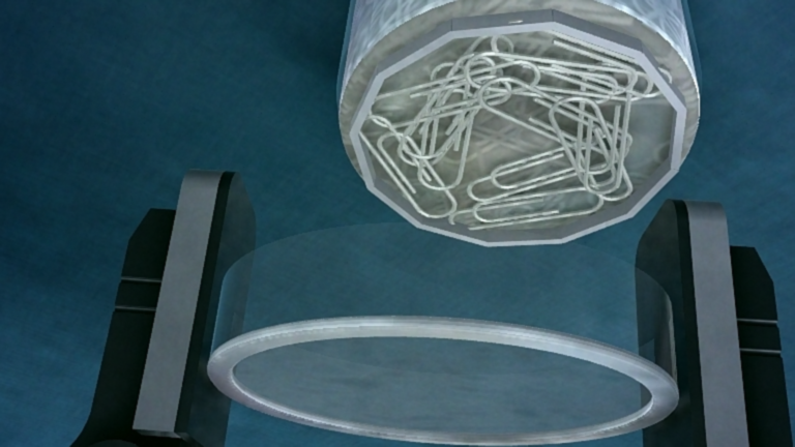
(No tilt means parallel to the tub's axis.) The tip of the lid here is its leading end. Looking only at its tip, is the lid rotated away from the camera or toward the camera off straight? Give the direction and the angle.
Toward the camera, 11.7°
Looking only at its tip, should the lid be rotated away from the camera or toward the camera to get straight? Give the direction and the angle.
Away from the camera, 11.7°
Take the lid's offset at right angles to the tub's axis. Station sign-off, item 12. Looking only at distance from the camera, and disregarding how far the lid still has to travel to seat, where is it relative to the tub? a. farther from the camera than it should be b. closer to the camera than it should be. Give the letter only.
b
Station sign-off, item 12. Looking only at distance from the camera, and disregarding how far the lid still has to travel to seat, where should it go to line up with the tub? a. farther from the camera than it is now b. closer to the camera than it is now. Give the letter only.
a
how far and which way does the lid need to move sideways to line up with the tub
10 mm right
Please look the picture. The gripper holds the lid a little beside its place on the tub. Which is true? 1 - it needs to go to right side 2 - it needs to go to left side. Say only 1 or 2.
1
